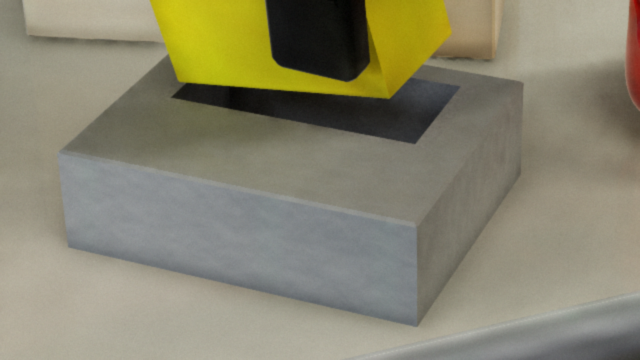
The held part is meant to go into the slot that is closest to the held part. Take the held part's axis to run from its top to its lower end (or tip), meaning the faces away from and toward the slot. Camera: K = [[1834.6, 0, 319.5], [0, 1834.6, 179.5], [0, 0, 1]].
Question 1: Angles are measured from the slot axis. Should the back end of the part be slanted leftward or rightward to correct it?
It should be slanted rightward.
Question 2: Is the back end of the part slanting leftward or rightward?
It slants leftward.
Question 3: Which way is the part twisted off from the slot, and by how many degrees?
Clockwise, 9°
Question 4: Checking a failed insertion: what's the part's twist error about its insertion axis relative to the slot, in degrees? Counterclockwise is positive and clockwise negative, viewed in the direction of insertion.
-9°
